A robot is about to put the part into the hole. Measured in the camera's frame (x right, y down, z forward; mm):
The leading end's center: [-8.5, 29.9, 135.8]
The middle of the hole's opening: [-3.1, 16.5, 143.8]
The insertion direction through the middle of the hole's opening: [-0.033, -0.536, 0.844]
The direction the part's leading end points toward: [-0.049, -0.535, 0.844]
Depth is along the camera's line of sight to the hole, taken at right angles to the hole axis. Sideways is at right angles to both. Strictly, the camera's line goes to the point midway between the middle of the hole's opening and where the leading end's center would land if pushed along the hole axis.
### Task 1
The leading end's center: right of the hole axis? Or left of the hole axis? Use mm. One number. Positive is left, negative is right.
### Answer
5.6
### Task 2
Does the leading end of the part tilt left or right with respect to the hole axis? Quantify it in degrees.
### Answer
1° left
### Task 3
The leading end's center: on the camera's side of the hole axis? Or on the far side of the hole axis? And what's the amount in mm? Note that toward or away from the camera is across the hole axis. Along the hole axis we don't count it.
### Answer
7.1 mm to the far side
